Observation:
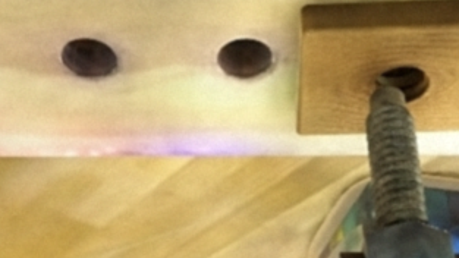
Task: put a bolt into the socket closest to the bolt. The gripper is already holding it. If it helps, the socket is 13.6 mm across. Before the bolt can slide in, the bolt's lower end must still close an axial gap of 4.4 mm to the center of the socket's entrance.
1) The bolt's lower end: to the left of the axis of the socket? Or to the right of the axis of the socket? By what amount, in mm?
Left, 3.8 mm
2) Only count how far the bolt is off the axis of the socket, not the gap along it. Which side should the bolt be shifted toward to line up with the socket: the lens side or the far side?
the far side
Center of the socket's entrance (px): (401, 86)
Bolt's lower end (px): (386, 96)
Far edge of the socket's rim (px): (403, 103)
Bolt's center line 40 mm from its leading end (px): (402, 237)
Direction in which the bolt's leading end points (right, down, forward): [0.02, -0.86, 0.51]
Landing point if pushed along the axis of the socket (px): (384, 82)
